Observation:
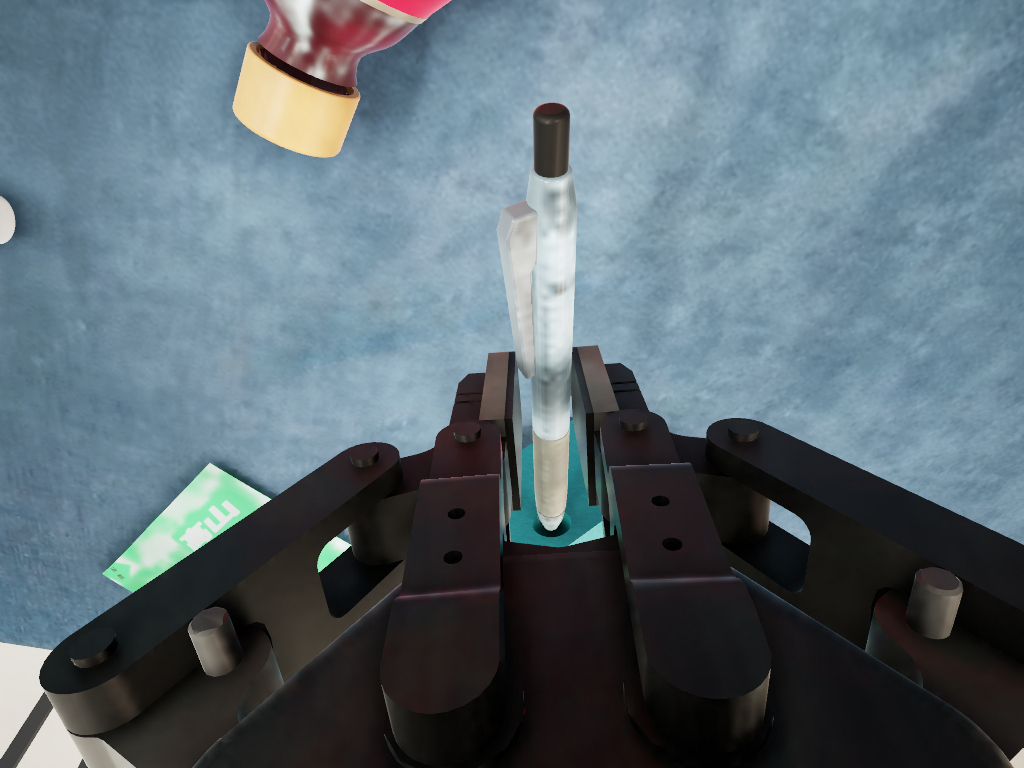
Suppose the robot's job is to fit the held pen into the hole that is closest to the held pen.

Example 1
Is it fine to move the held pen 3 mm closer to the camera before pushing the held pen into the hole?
Not yet. That move goes the wrong way. Tilt the held pen's tail end 16.5 degrees farther from the camera, pivoting on its leading end. Shift the held pen 3 mm farther from the camera. Then slide it straight in.

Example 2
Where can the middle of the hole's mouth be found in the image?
[551, 522]

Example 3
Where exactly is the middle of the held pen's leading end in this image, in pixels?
[550, 524]

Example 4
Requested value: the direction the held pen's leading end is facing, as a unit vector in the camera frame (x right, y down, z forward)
[0.04, 0.65, 0.76]

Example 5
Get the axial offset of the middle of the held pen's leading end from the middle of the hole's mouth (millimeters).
2

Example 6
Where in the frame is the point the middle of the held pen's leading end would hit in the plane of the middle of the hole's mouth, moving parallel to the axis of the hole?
[551, 528]

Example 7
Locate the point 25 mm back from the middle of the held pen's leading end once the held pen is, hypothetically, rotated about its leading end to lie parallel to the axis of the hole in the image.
[547, 467]
